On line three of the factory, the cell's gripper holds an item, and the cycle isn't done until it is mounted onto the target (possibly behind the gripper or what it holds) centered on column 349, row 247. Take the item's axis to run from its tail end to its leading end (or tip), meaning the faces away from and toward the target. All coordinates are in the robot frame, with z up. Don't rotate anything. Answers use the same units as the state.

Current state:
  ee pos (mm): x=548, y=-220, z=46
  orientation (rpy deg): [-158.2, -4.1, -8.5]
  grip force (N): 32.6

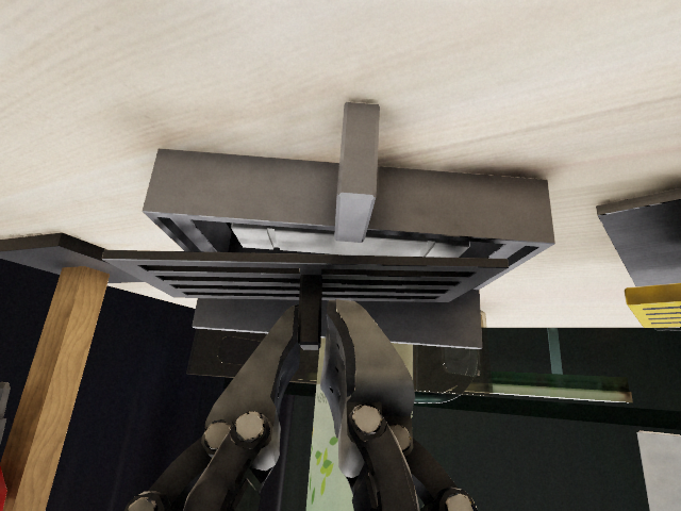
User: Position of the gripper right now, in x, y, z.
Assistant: x=548, y=-220, z=46
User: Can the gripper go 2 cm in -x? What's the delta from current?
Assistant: x=-20, y=0, z=0
